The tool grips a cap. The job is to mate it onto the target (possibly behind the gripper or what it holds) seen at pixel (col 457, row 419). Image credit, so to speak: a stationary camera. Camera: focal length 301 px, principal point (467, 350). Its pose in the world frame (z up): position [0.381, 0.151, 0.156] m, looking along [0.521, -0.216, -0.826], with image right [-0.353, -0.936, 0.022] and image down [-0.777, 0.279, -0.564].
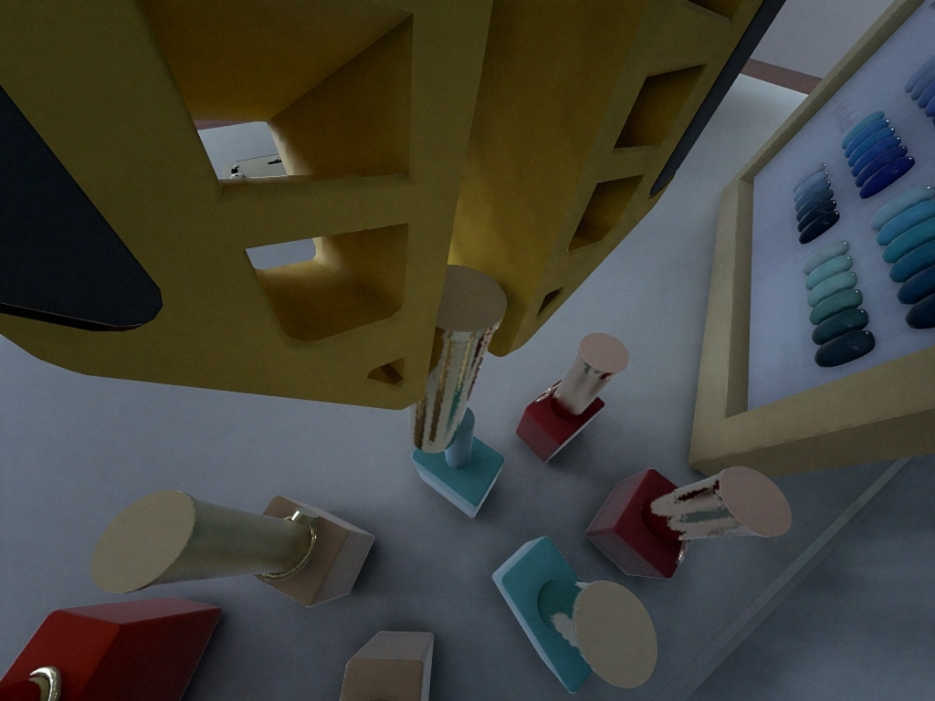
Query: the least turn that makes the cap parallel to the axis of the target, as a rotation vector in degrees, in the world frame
[-10, -2, 0]

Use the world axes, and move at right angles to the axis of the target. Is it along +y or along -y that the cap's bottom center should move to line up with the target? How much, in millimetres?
7.2 mm -y

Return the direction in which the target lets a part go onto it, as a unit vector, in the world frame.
[0.00, 0.00, -1.00]

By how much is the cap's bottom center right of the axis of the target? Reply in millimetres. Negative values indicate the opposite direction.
-6.7

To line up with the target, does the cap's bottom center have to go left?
no

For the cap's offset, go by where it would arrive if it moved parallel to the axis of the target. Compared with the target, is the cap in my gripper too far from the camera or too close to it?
It's too close to the camera.

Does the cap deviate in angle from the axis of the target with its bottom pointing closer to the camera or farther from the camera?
closer

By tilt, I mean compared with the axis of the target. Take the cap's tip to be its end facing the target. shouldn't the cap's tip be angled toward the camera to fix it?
no
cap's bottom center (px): (433, 429)
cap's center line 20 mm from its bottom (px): (440, 387)
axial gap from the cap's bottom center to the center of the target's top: 3.1 mm
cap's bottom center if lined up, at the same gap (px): (457, 415)
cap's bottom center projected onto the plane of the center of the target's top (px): (433, 433)
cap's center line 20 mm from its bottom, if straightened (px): (426, 395)
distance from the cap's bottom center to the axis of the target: 7.4 mm
